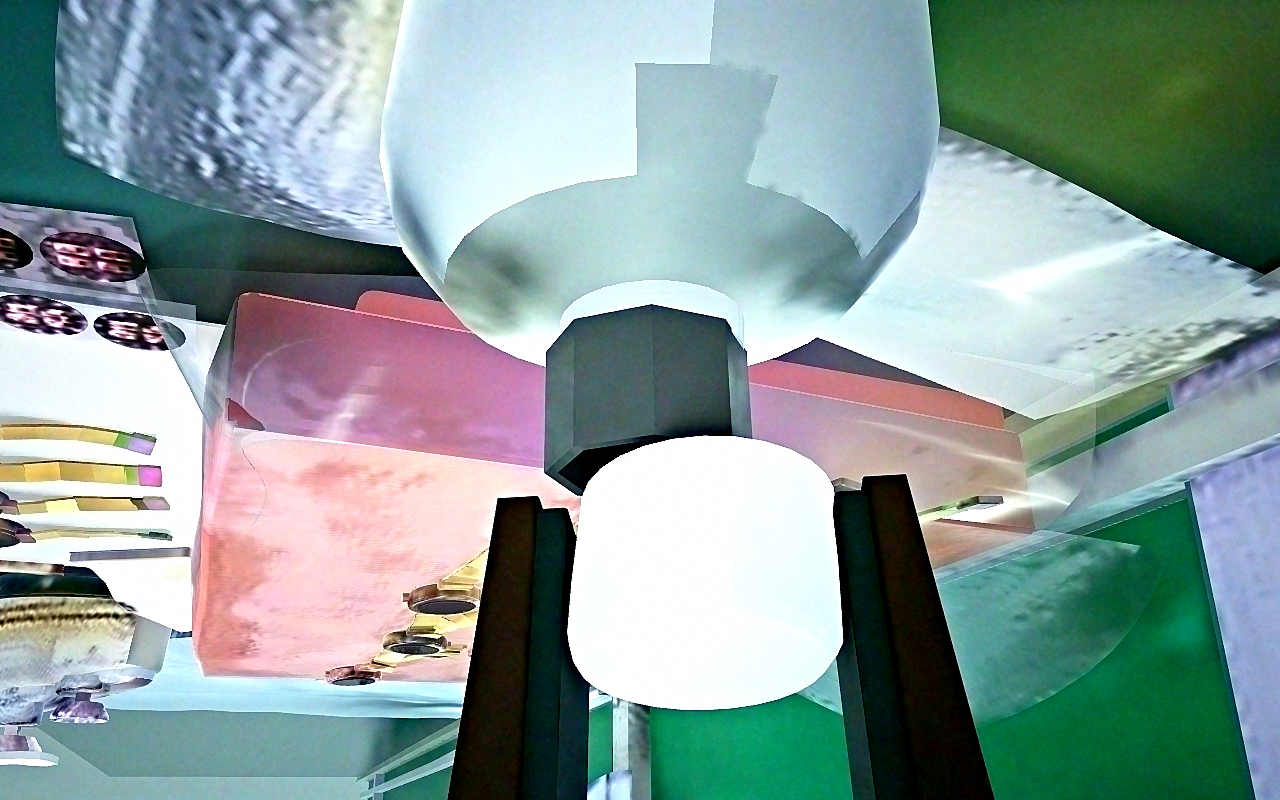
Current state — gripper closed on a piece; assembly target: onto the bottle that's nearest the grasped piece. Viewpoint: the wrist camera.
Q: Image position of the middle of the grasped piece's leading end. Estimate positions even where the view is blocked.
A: (707, 506)
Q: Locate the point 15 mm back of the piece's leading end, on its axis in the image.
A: (712, 633)
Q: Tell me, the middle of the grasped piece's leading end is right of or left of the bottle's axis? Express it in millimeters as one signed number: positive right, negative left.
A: 6.2
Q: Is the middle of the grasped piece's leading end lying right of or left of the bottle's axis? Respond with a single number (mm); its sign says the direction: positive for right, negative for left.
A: 6.2
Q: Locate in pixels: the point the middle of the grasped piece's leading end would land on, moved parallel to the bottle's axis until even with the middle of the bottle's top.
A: (705, 471)
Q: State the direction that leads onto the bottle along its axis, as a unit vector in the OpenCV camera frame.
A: [-0.02, -0.92, 0.39]
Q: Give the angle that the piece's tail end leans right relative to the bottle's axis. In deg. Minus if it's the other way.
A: -1
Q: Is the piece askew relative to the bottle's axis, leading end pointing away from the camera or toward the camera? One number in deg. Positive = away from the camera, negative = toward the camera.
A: 14
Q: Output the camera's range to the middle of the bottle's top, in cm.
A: 11.9 cm
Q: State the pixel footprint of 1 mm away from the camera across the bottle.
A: 2.9
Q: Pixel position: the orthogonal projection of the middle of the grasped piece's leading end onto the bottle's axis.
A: (651, 507)
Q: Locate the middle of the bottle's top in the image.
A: (650, 471)
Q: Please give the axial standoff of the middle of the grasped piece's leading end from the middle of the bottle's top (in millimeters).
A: 4.1 mm
